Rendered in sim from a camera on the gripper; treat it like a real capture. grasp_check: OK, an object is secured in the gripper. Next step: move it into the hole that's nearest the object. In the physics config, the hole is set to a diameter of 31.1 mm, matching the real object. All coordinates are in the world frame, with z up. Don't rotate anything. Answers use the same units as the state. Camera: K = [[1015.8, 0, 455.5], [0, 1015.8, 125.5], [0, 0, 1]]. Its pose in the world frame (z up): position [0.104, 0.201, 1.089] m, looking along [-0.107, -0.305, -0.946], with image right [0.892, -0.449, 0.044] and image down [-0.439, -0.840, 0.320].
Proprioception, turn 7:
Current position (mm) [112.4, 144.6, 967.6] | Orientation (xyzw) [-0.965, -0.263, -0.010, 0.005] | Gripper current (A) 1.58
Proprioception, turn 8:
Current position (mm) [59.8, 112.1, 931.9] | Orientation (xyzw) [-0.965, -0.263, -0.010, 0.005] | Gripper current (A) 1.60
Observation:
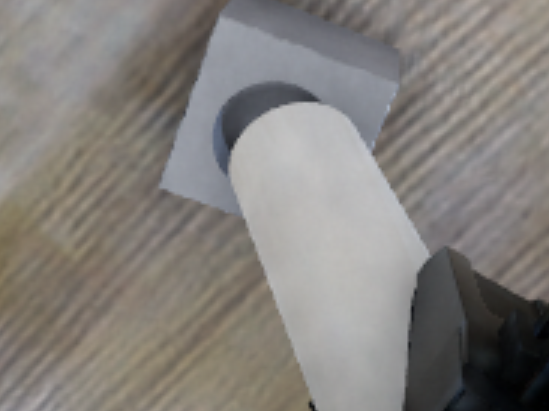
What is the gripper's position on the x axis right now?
59.8 mm
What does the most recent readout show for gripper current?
1.60 A
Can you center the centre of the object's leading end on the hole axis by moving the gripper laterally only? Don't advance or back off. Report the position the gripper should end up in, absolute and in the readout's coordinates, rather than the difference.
[51.5, 112.2, 931.9]
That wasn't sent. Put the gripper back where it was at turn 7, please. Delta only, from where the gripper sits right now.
[52.6, 32.5, 35.7]
